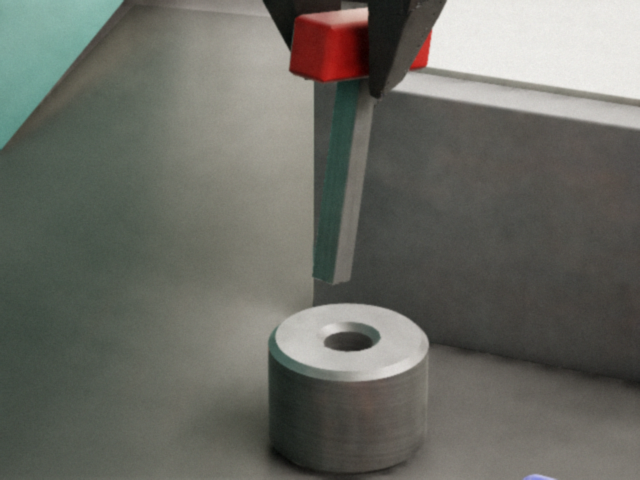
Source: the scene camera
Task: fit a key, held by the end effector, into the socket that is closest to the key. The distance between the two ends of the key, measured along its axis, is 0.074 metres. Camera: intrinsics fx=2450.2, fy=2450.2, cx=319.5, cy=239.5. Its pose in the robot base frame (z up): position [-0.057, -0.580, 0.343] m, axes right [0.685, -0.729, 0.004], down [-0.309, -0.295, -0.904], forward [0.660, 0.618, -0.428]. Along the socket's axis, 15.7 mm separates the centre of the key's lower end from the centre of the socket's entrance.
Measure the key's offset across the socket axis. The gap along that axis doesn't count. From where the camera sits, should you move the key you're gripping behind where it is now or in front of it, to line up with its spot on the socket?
In front

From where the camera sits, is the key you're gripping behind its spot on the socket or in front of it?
Behind

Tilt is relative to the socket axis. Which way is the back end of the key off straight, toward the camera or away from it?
Away from the camera, by 9°.

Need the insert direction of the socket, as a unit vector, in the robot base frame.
[0.00, 0.00, -1.00]

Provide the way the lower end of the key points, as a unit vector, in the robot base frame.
[-0.20, -0.02, -0.98]

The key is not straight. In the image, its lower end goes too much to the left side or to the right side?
left

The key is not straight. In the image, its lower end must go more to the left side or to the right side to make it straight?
right

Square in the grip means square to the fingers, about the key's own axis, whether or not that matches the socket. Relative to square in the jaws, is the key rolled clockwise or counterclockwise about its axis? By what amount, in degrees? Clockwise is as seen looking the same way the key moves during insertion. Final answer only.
7 degrees clockwise

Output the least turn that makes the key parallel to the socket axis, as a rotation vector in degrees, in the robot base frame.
[1, -11, 0]

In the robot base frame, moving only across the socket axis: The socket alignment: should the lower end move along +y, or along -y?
-y
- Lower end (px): [330, 279]
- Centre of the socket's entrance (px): [348, 336]
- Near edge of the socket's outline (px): [348, 350]
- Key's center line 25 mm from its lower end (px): [342, 191]
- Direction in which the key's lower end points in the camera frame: [-0.13, 0.95, 0.28]
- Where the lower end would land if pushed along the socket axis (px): [330, 330]
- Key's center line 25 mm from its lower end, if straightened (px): [331, 195]
